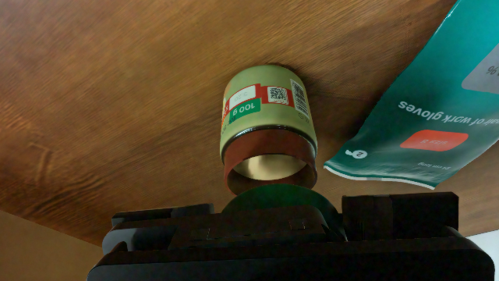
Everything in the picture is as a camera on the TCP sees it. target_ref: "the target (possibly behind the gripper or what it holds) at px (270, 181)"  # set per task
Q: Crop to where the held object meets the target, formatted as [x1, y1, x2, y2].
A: [170, 41, 410, 281]
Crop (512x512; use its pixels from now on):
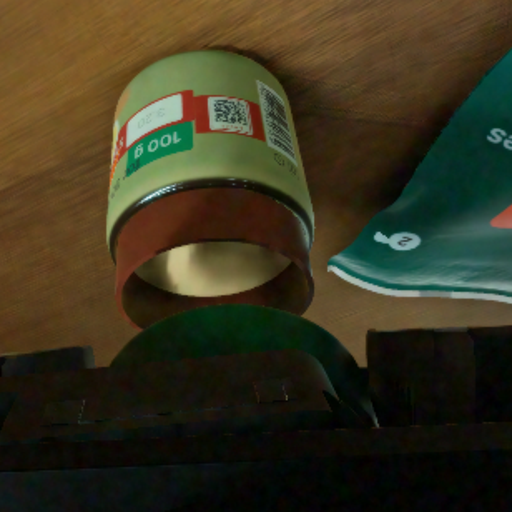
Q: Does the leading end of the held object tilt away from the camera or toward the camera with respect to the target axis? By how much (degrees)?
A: away, 20 deg
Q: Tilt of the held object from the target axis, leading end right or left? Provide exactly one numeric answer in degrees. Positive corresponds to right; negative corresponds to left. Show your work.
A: Leading end at (232, 409)
10 mm back along its center line: (233, 441)
If it were straight, that would be at (235, 449)
The difference has a component of 0.9 px left
At about 4.19 px/mm, that's 0.9 / 4.19 = 0.2 mm
Its back end leans asin(0.2 / 10) = 1° that way, so its leading end points right
Final answer: 1
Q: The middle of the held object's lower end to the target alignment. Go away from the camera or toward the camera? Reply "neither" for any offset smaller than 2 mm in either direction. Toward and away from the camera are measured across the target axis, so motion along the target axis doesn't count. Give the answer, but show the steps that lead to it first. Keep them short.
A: Leading end at (232, 409), target at (214, 298)
Gap along the axis ≈ 39.8 mm
Pushed straight on, it lands at (221, 277)
Its miss has a component of 20.4 px toward the camera
Scale that way ≈ 1.92 px/mm
Offset = 20.4 / 1.92 = 10.6 mm
Final answer: away
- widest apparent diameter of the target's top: 199 px
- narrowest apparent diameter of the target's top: 110 px
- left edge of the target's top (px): (115, 305)
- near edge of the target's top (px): (209, 237)
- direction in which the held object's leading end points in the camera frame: [0.04, -0.50, 0.87]
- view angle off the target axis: 57 deg
